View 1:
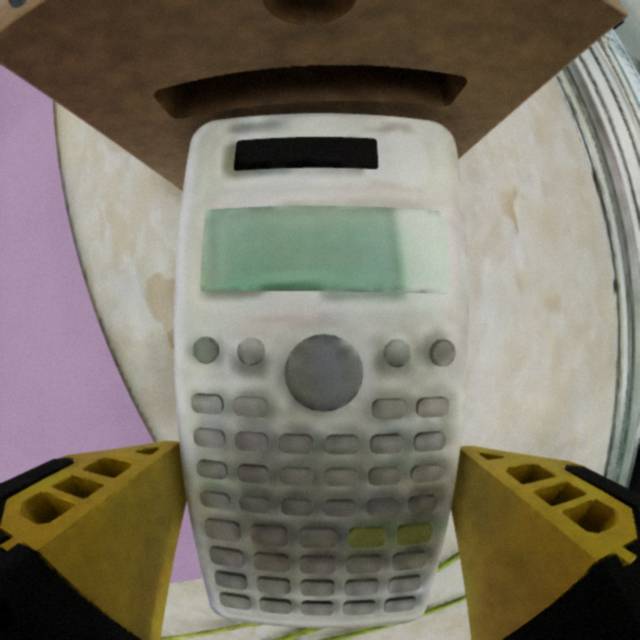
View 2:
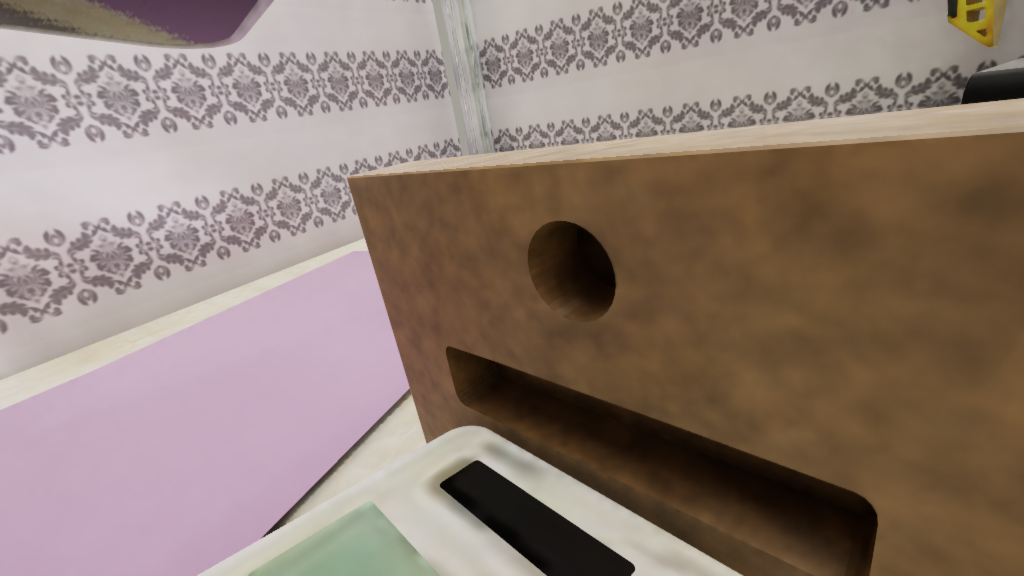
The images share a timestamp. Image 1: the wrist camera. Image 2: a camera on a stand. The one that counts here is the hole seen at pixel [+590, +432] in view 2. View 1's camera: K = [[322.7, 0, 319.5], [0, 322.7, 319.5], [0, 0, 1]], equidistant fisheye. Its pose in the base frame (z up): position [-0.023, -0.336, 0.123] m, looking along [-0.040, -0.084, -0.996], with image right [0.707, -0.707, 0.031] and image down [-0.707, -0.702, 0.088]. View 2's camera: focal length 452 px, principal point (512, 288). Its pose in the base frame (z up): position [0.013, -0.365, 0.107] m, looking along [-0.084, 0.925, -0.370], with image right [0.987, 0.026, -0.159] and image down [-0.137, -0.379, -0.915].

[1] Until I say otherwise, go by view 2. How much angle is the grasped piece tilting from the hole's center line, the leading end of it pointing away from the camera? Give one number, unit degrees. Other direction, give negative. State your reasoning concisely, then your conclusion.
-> If it were straight, the grasped piece would be seen about 59° from end-on
It's seen about 57° from end-on
Its back end leans 59 - 57 = 2° closer to the camera, so its leading end points farther from the camera
Answer: 2
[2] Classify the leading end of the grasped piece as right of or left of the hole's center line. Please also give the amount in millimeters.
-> Right, 10.4 mm
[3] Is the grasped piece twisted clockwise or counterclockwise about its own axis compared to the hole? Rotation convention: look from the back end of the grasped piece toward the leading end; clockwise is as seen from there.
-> Counterclockwise
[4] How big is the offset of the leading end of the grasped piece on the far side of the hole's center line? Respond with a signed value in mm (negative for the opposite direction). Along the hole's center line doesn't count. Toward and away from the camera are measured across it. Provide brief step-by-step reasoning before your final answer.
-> View 2: leading end at (599, 511), hole at (590, 432)
View 1: leading end at (322, 121), hole at (311, 84)
Let g be the gap along the axis, d the offset away from view 2's camera, and s the offset to the right in view 2
s ≈ 10.4 mm
In view 2 it looks 8.9 mm out along the axis: 0.81 g + 0.59 d - 0.04 s = 8.9
In view 1 it looks 2.8 mm across the axis (right is positive): -0.57 d + 0.82 s = 2.8
Solving: g = 4.2 mm, d = 10.0 mm
Answer: 10.0
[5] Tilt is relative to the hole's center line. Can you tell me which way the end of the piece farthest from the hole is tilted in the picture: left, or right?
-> Left
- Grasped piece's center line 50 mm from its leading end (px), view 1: (321, 282)
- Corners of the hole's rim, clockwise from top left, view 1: (149, 91), (471, 77), (448, 107), (173, 120)
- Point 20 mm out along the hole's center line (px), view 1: (315, 147)
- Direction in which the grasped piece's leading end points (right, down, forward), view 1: [0.01, -1.00, 0.00]
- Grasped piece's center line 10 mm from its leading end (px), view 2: (564, 544)
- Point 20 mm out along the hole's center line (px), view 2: (519, 504)
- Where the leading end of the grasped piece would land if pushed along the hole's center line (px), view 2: (611, 497)
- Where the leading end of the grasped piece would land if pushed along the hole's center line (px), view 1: (322, 110)
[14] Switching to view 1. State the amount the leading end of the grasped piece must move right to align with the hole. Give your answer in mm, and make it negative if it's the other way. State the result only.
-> -2.5
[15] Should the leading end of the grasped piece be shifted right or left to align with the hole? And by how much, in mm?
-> Left, 2.5 mm
